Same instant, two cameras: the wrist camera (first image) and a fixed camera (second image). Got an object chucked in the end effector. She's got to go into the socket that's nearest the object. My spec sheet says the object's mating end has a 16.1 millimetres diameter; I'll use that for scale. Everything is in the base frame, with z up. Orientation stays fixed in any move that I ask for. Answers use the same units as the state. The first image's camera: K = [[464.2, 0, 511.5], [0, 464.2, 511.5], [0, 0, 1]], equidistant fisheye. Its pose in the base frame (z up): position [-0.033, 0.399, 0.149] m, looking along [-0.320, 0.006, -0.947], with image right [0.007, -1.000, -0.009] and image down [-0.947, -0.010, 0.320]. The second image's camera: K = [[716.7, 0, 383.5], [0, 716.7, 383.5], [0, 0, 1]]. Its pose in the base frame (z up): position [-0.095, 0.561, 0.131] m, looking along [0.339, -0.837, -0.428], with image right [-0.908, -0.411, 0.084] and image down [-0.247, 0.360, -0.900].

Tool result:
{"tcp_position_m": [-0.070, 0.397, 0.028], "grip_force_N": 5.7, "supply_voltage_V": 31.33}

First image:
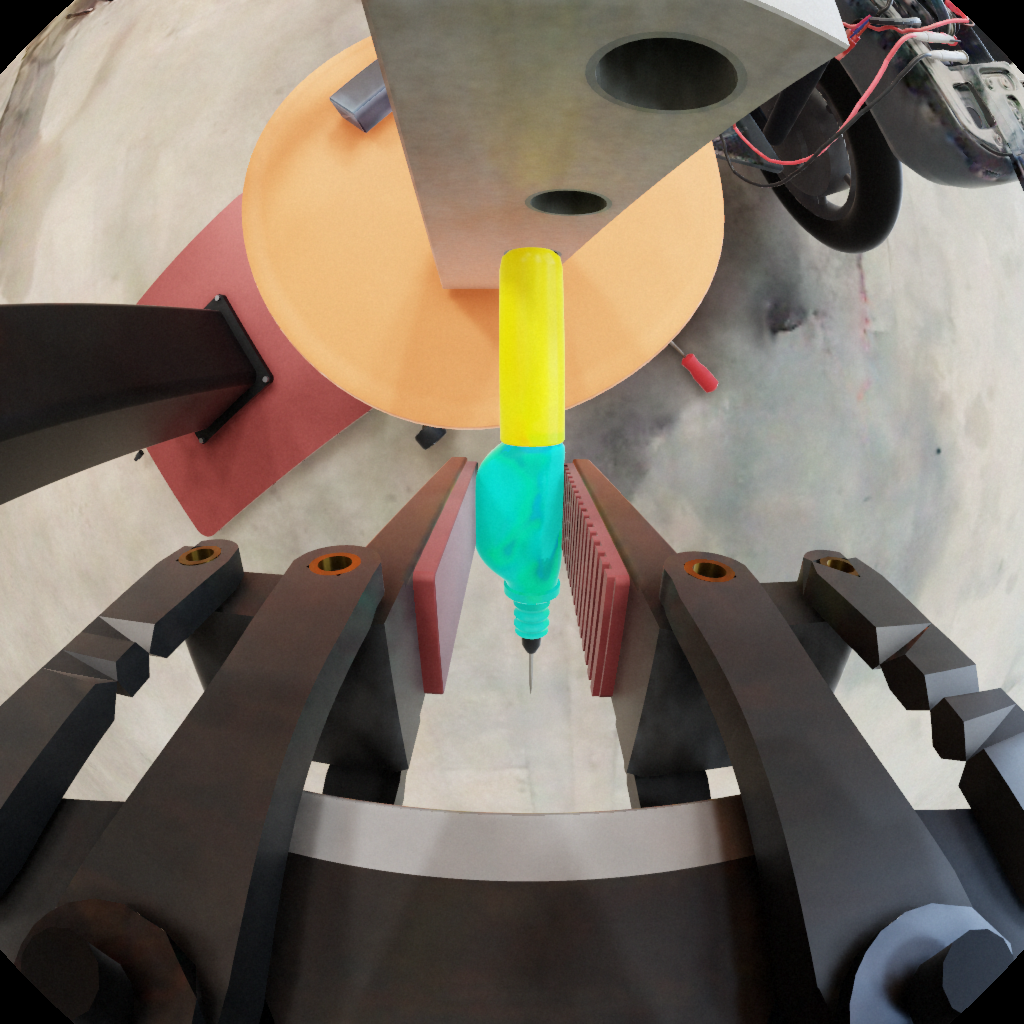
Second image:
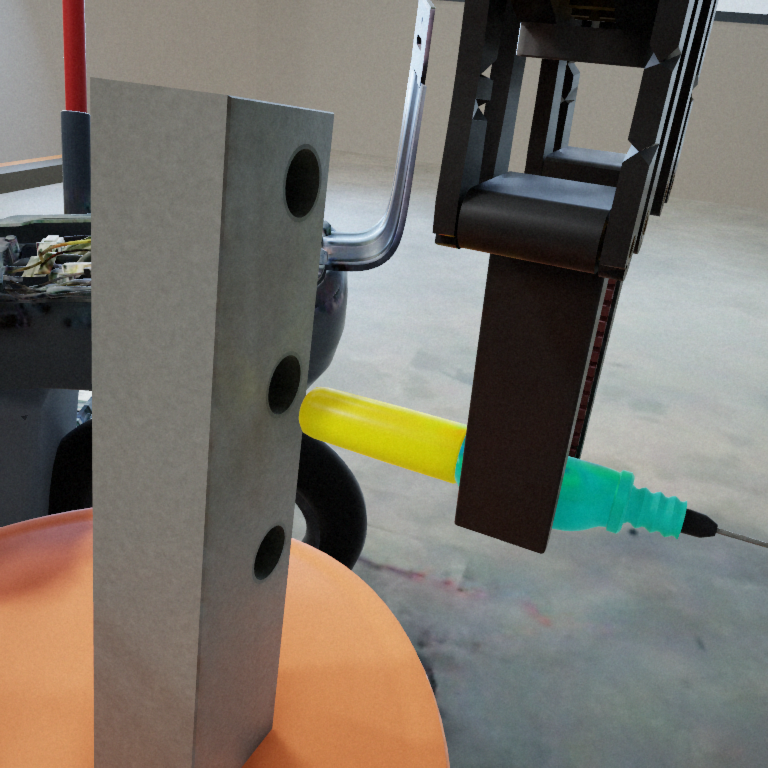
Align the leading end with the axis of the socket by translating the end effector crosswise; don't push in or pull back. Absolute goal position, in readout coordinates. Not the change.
[-0.070, 0.388, 0.028]
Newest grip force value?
5.7 N
